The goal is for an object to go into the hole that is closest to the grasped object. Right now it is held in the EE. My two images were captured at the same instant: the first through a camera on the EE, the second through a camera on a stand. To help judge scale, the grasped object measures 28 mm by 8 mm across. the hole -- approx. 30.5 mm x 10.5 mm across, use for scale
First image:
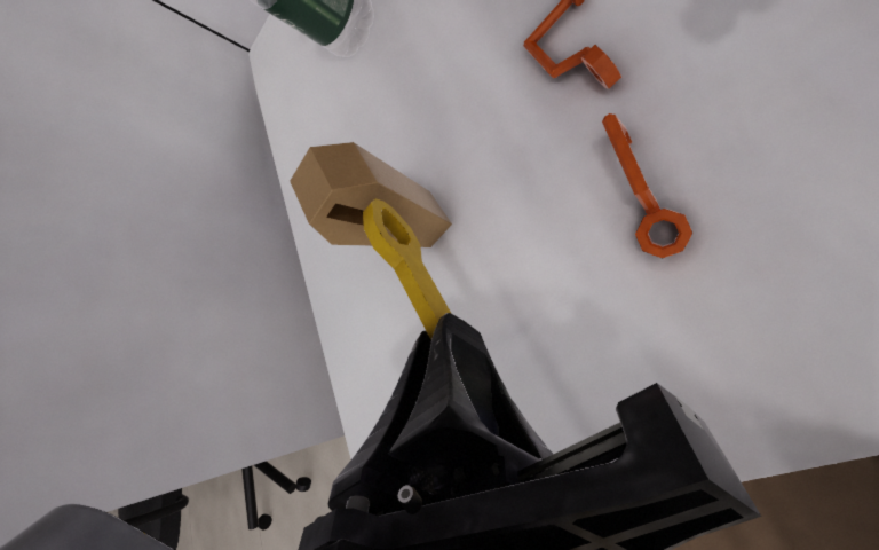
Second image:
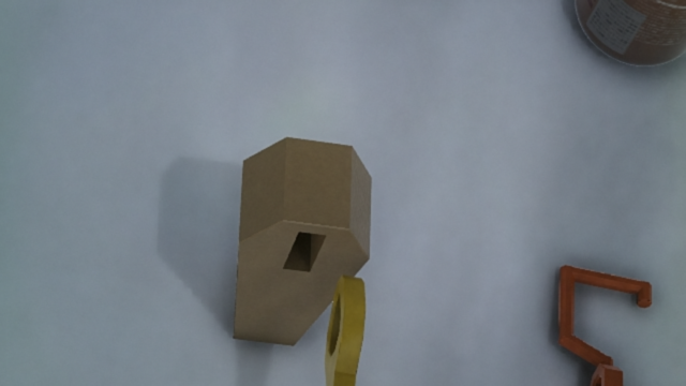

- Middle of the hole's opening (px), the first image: (353, 215)
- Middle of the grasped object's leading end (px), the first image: (375, 204)
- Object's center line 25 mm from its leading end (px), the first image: (394, 240)
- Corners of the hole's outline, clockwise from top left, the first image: (335, 203), (378, 214), (369, 226), (326, 217)
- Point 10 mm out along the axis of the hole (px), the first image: (360, 228)
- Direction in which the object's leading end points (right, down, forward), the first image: [-0.46, -0.80, 0.39]
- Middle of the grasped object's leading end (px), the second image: (350, 279)
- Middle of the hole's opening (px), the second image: (304, 252)
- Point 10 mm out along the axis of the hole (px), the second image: (303, 276)
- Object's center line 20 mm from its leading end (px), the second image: (345, 328)
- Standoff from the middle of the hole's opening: 9.8 mm
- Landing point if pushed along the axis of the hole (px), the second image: (350, 256)
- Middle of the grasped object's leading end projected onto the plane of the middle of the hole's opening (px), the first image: (368, 192)
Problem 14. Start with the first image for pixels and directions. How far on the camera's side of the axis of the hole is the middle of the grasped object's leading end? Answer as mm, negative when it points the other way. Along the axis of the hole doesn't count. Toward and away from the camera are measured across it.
11.3
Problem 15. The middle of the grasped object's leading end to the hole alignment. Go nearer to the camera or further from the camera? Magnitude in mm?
11.3 mm further
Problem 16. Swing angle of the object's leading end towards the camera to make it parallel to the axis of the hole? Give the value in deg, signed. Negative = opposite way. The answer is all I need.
-3
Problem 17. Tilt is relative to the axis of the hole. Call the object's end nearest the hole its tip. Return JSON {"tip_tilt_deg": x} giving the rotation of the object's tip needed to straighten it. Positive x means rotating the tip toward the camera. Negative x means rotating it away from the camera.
{"tip_tilt_deg": -3}
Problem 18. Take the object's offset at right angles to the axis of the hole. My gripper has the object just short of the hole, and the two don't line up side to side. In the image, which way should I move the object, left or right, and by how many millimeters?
Left, 13.3 mm
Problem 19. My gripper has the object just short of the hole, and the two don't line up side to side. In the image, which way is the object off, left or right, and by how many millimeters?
Right, 13.3 mm
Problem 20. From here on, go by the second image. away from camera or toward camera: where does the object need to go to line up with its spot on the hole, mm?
toward camera, 2.0 mm
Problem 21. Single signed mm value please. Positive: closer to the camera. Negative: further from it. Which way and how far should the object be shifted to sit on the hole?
2.0
